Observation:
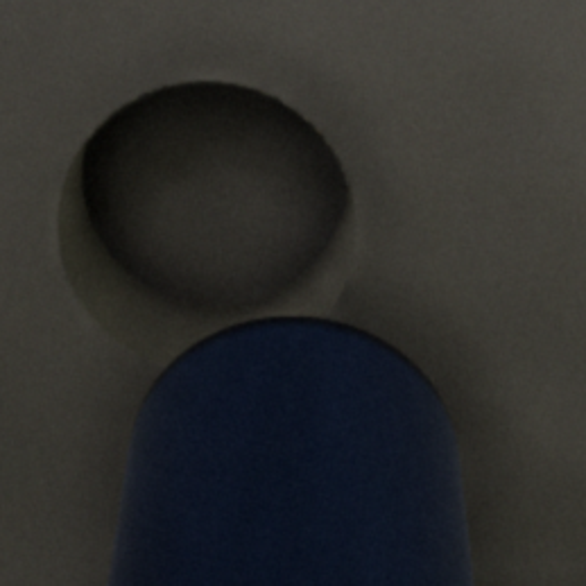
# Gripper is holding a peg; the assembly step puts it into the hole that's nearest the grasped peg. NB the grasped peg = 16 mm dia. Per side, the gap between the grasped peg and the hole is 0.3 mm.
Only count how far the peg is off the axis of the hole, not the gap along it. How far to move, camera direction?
6.1 mm toward the camera.
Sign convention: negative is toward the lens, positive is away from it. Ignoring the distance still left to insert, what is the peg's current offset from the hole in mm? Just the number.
6.1
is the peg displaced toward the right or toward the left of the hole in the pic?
toward the right
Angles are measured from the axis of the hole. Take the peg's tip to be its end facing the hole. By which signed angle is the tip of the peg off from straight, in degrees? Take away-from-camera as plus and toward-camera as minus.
-11°
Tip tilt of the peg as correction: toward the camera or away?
As correction, the tip should be tilted 11° away from the camera.
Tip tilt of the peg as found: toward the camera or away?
As found, the tip is tilted 11° toward the camera.
